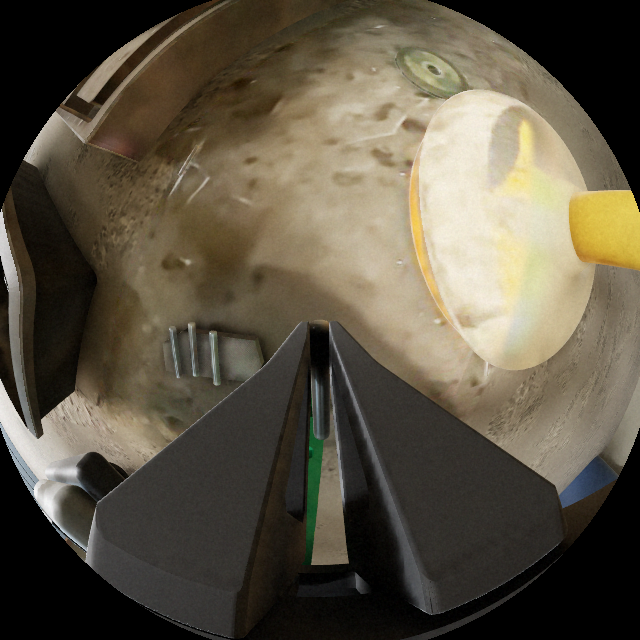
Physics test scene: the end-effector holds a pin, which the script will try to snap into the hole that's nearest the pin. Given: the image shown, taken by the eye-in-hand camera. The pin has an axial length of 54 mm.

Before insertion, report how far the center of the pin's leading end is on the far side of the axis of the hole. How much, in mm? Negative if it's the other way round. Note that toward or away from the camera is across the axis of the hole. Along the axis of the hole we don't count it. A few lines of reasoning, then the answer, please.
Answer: Leading end at (321, 436), hole at (303, 451)
Gap along the axis ≈ 21.0 mm
Pushed straight in, it lands at (318, 464)
Its miss has a component of 10.6 px nearer to the camera
Scale that way ≈ 1.39 px/mm
Offset = 10.6 / 1.39 = 7.6 mm
Answer: -7.6
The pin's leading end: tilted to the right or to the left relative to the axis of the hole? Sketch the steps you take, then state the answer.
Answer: Leading end at (321, 436)
50 mm back along its center line: (319, 332)
If it were straight, that would be at (334, 332)
The difference has a component of 15.3 px to the left
At about 2.82 px/mm, that's 15.3 / 2.82 = 5.4 mm
Its tail end leans asin(5.4 / 50) = 6° that way, so its leading end points to the right
Answer: right
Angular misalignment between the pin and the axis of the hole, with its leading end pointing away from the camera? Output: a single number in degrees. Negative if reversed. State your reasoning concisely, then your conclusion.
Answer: Leading end at (321, 436)
50 mm back along its center line: (319, 332)
If it were straight, that would be at (334, 332)
The difference has a component of 0.9 px nearer to the camera
At about 0.88 px/mm, that's 0.9 / 0.88 = 1.0 mm
Its tail end leans asin(1.0 / 50) = 1° that way, so its leading end points further from the camera
Answer: 1
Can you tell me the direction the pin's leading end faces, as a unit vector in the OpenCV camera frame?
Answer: [0.02, 0.96, 0.28]
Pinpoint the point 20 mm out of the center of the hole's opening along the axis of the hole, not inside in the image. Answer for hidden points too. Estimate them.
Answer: (305, 425)
